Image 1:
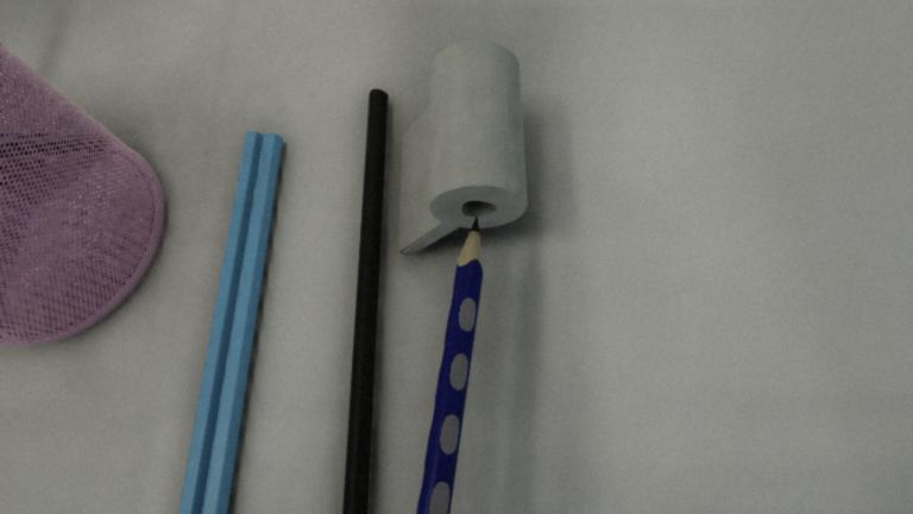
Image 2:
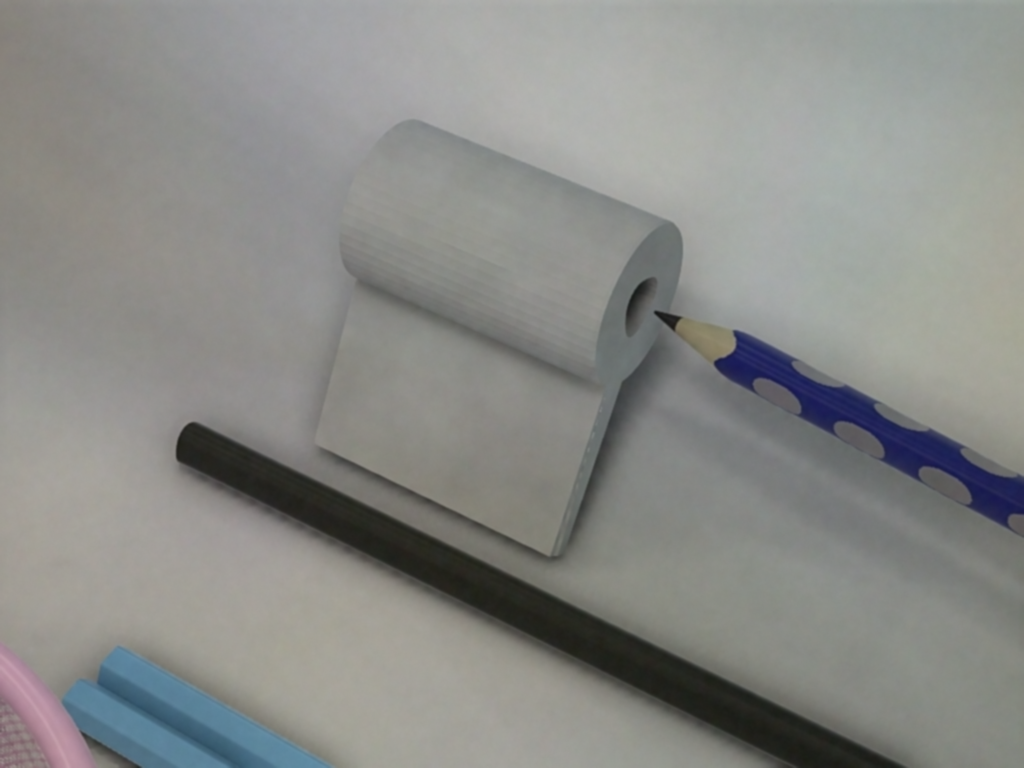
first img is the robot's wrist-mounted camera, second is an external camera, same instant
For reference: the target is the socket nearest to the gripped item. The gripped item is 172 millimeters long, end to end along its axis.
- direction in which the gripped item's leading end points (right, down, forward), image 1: [0.15, -0.90, 0.40]
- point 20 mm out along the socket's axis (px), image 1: (479, 280)
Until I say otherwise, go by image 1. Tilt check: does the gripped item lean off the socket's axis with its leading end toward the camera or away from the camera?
away
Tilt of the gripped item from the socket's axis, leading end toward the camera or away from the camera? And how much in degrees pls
4° away
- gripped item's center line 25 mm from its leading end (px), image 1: (463, 306)
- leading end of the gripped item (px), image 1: (476, 217)
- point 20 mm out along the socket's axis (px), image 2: (761, 356)
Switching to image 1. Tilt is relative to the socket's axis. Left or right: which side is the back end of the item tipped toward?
Left
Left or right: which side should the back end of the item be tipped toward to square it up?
Right
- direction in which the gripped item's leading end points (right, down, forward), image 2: [-0.75, -0.43, 0.50]
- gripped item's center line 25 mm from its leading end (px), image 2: (794, 385)
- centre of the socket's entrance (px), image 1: (477, 208)
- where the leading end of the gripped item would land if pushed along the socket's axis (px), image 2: (639, 305)
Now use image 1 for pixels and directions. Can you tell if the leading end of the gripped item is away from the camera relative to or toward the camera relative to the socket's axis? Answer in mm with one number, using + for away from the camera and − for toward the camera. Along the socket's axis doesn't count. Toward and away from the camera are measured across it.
0
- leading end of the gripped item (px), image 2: (654, 311)
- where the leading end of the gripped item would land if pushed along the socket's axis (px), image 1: (476, 208)
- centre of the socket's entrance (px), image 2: (640, 305)
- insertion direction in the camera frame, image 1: [0.00, -0.93, 0.36]
